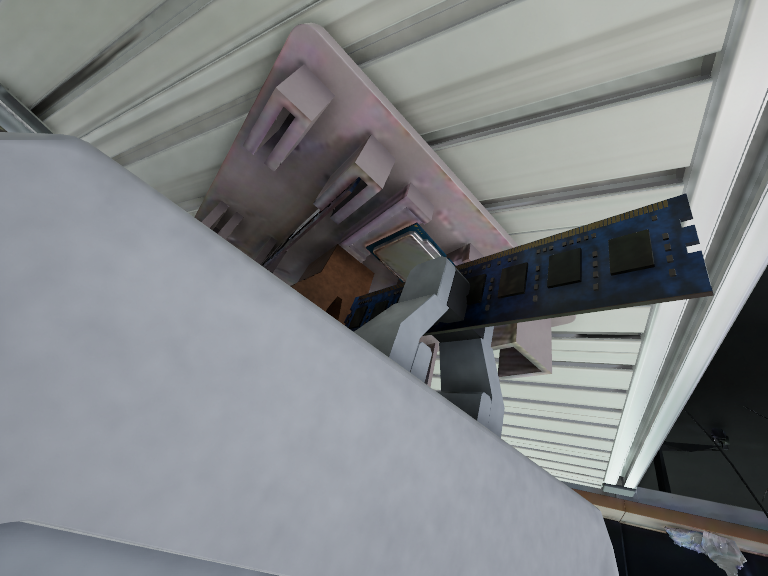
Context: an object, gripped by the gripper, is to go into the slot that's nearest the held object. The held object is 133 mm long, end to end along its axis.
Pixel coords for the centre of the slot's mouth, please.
(328, 322)
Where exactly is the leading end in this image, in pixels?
(345, 321)
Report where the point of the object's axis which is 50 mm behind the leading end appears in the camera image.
(417, 304)
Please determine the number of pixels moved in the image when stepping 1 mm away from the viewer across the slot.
1.5
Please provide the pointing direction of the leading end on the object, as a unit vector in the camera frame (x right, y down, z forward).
[-0.66, 0.21, 0.72]
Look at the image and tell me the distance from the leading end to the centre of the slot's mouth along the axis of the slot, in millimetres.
19 mm
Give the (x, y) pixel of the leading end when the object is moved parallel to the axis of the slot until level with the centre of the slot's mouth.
(325, 329)
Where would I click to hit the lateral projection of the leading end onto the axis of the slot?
(348, 314)
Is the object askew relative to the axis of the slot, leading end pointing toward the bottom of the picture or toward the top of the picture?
up
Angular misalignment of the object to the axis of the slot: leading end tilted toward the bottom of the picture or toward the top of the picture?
up
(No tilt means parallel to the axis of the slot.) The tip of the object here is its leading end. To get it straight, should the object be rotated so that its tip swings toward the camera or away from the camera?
Toward the camera
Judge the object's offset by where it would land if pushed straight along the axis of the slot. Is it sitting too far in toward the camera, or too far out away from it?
Too far in toward the camera
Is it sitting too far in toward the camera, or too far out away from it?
Too far in toward the camera
